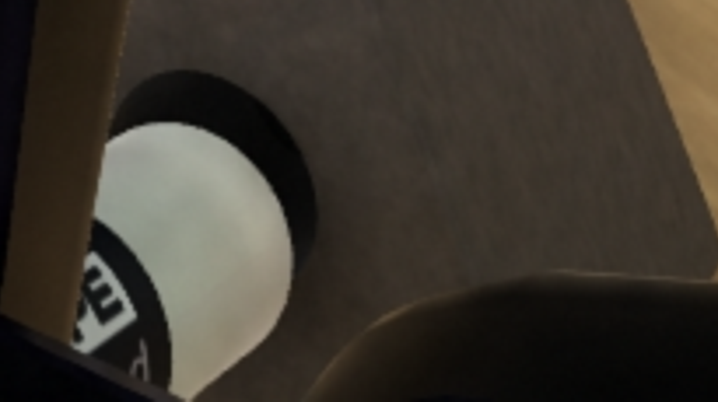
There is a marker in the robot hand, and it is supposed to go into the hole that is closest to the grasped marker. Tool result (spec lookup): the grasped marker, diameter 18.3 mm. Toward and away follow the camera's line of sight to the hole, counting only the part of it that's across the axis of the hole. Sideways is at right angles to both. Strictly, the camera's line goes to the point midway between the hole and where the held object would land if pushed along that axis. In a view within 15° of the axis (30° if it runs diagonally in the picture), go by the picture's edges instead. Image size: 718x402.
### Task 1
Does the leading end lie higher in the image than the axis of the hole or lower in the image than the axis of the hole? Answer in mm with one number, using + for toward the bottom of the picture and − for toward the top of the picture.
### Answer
2
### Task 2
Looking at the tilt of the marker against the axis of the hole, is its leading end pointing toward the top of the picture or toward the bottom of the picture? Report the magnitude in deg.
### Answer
Down, 3°
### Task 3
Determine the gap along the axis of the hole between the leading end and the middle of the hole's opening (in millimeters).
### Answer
7 mm
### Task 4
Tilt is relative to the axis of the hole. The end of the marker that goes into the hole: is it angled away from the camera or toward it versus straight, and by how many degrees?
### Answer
Away from the camera, 10°
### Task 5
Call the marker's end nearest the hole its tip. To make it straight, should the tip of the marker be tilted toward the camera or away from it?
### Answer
The tip should be tilted 10° toward the camera.
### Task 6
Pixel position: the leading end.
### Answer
x=183, y=241
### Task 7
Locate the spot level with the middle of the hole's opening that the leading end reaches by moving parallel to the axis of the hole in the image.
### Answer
x=231, y=200
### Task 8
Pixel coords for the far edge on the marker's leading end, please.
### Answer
x=105, y=305
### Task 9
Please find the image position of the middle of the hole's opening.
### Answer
x=208, y=186
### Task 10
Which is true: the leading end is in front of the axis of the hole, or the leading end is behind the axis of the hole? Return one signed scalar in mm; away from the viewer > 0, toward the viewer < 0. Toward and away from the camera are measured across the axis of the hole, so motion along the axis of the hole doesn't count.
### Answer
-1
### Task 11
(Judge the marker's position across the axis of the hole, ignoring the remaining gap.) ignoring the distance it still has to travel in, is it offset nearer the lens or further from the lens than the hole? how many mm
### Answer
nearer the lens, 1 mm
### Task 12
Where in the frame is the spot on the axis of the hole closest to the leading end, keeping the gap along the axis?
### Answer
x=160, y=226
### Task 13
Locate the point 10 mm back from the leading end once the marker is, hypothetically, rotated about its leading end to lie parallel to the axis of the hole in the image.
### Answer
x=105, y=308
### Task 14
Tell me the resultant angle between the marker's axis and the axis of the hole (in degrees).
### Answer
10°
